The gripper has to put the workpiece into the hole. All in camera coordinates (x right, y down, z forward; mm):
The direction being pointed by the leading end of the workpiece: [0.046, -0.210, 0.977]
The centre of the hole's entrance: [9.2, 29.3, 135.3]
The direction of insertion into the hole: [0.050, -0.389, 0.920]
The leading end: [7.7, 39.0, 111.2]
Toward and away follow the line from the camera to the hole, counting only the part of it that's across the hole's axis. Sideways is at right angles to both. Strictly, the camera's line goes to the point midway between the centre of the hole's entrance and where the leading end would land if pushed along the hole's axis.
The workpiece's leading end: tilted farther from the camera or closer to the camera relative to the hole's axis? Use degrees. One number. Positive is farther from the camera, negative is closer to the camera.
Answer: 10.8
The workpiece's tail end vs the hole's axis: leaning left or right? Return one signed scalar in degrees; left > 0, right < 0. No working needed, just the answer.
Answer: -0.7
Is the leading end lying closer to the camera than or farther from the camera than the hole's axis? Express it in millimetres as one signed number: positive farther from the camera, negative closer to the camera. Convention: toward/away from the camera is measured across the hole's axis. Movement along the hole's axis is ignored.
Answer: -0.4
